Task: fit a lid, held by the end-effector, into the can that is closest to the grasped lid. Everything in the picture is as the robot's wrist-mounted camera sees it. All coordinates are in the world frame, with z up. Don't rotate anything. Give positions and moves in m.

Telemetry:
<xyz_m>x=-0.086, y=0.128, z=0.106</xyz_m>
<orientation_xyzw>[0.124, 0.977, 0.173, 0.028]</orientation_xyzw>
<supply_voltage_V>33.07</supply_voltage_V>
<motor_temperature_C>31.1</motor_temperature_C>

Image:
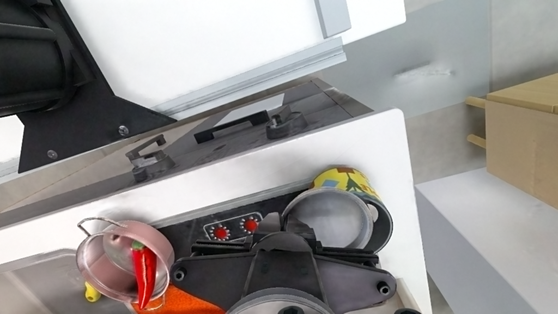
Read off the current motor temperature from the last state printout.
31.1 C
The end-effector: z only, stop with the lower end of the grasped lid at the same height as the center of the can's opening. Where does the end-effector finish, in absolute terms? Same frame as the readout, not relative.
x=-0.086, y=0.128, z=0.097
